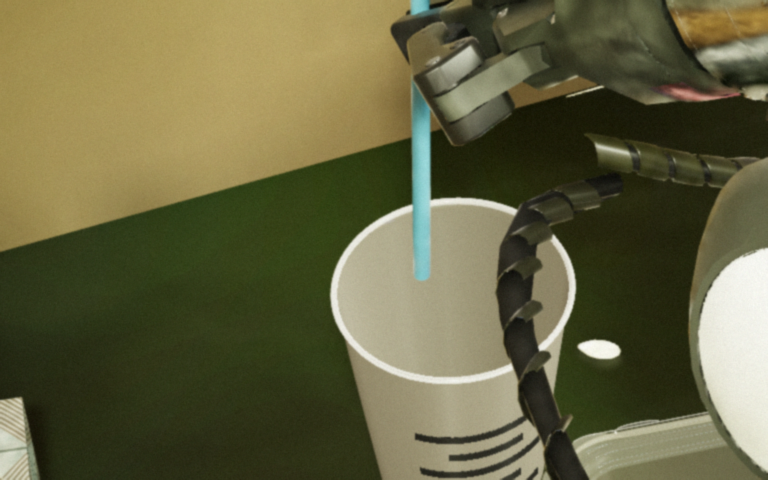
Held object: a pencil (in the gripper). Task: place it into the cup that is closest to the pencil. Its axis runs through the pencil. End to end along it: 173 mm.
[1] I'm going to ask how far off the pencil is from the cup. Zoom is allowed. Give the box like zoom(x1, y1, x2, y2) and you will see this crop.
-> zoom(220, 20, 680, 480)
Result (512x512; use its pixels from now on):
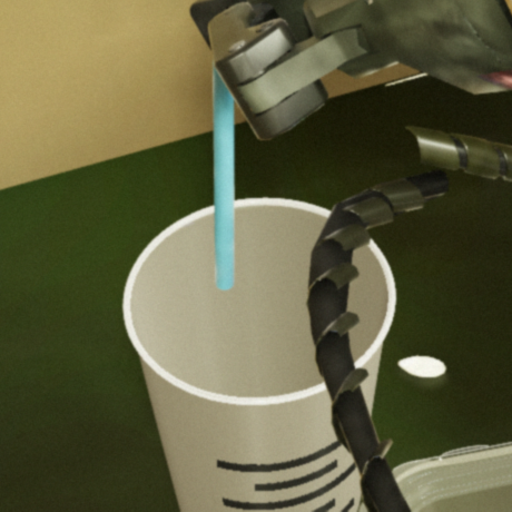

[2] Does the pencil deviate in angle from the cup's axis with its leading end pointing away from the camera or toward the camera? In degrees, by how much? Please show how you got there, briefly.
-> If it were straight, the pencil would be seen about 42° from end-on
It's seen about 41° from end-on
Its top leans 42 - 41 = 1° toward the camera, so its leading end points away from the camera
Answer: 1 degree away

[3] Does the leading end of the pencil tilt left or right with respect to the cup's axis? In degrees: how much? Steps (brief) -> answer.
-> Leading end at (224, 284)
50 mm back along its center line: (224, 187)
If it were straight, that would be at (217, 185)
The difference has a component of 6.6 px right
At about 2.97 px/mm, that's 6.6 / 2.97 = 2.2 mm
Its top leans asin(2.2 / 50) = 3° that way, so its leading end points left
Answer: 3 degrees left

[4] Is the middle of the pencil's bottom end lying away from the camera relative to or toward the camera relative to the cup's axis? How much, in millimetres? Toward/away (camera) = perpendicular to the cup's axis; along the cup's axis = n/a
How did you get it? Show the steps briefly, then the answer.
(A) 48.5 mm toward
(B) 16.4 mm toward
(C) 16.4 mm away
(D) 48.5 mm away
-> Leading end at (224, 284), cup at (258, 296)
Gap along the axis ≈ 26.2 mm
Pushed straight in, it lands at (228, 333)
Its miss has a component of 34.5 px toward the camera
Scale that way ≈ 2.11 px/mm
Offset = 34.5 / 2.11 = 16.4 mm
Answer: B

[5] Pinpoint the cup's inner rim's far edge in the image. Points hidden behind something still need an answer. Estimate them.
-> (252, 201)

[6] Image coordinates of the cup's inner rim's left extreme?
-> (128, 305)

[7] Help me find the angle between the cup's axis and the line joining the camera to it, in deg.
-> 41

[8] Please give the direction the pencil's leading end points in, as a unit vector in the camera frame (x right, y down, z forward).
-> [0.01, 0.66, 0.75]

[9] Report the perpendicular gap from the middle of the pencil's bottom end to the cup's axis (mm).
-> 20.2

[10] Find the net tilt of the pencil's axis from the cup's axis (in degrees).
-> 3
